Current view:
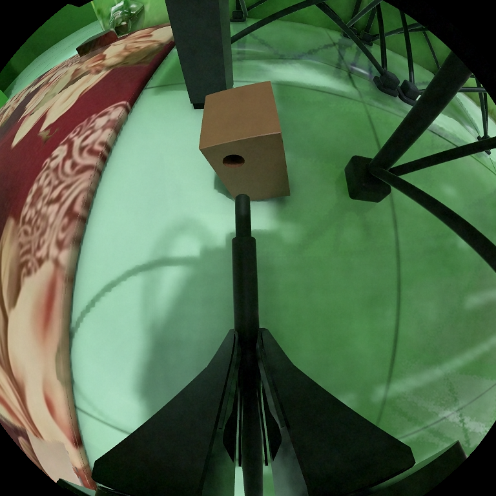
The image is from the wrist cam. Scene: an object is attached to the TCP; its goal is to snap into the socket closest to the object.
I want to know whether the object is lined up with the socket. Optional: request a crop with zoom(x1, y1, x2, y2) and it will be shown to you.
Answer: zoom(160, 130, 310, 280)
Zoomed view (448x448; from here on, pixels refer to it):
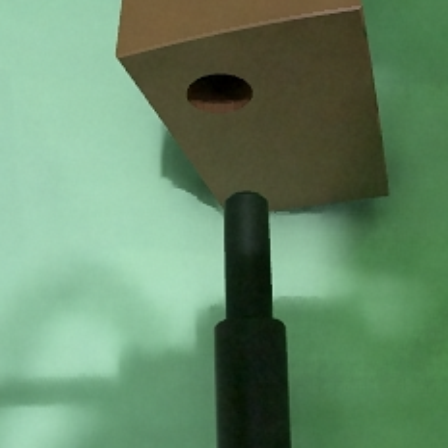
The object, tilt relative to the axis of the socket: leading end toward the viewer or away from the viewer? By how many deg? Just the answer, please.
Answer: 1° toward
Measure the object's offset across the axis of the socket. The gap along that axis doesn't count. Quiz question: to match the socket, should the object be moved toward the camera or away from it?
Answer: Away from it
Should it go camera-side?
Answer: No.
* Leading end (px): [245, 199]
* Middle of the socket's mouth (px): [219, 94]
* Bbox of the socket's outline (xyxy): [186, 73, 252, 113]
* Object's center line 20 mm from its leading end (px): [249, 309]
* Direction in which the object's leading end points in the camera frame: [-0.04, -0.97, 0.22]
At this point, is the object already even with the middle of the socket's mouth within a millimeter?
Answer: No
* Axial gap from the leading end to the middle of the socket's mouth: 25 mm
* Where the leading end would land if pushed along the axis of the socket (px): [241, 87]
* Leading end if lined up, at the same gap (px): [221, 205]
